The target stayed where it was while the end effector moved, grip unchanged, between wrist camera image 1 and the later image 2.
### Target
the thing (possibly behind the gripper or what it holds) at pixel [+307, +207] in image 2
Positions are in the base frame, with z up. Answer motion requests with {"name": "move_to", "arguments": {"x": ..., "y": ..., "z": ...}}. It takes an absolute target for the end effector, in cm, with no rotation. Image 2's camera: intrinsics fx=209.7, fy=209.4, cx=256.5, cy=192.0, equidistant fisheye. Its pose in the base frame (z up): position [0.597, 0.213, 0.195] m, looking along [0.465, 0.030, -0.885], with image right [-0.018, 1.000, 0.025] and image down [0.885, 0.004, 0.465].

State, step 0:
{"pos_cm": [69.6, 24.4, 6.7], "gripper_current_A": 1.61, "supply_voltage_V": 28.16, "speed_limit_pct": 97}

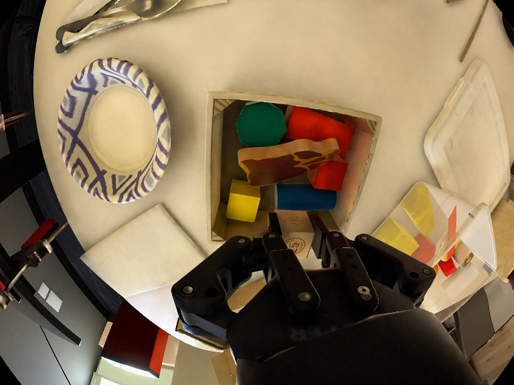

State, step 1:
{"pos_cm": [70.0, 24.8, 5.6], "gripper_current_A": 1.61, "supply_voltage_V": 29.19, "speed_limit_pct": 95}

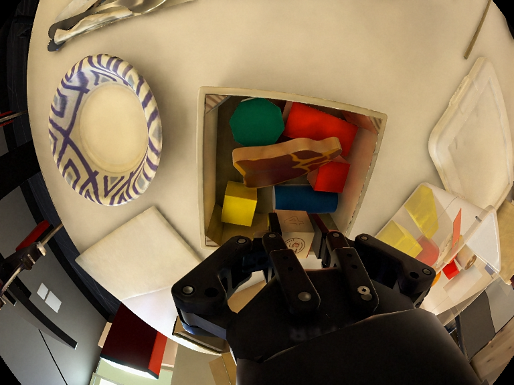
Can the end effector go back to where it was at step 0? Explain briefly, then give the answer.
Now at [70.0, 24.8, 5.6]
Move by [-0.4, -0.4, 1.1]
x: 70.0 - 0.4 = 69.6
y: 24.8 - 0.4 = 24.4
z: 5.6 + 1.1 = 6.7
Final answer: {"name": "move_to", "arguments": {"x": 69.6, "y": 24.4, "z": 6.7}}
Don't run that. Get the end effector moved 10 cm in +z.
{"name": "move_to", "arguments": {"x": 70.0, "y": 24.8, "z": 15.6}}
